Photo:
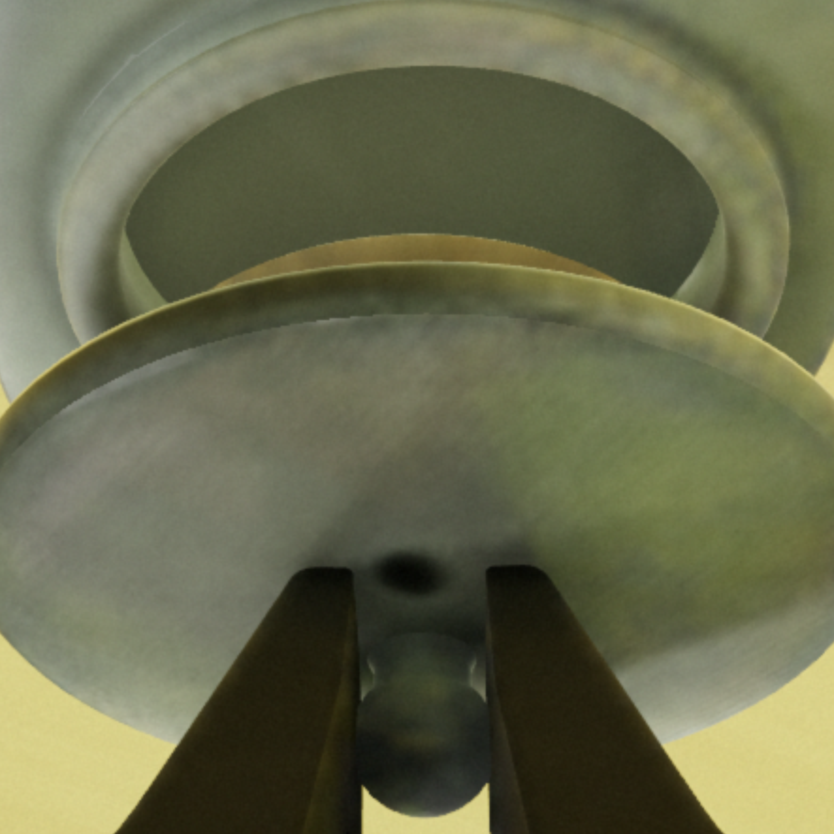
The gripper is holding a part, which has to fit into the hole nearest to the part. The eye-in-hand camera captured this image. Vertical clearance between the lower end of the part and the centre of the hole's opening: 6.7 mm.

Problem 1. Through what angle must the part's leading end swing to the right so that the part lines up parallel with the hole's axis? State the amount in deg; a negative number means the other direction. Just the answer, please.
0

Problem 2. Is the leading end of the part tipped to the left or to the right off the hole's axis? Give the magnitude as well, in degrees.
0°

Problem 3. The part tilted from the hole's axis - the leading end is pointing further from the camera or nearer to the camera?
Nearer

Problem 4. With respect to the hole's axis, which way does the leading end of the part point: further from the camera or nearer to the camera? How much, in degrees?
2° nearer

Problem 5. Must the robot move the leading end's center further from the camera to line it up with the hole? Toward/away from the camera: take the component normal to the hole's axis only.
No

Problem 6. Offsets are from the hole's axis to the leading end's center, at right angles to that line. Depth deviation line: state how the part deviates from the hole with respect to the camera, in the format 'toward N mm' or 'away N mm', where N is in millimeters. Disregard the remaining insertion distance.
away 3.2 mm
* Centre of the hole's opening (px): [424, 297]
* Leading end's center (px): [417, 409]
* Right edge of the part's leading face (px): [702, 404]
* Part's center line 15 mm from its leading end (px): [421, 618]
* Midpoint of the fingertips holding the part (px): [422, 646]
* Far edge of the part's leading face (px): [421, 557]
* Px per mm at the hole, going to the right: 15.2
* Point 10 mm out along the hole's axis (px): [427, 420]
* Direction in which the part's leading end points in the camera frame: [0.01, -0.73, 0.68]
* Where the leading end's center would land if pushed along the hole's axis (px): [415, 328]
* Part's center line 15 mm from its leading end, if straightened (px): [422, 614]
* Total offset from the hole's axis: 3.3 mm
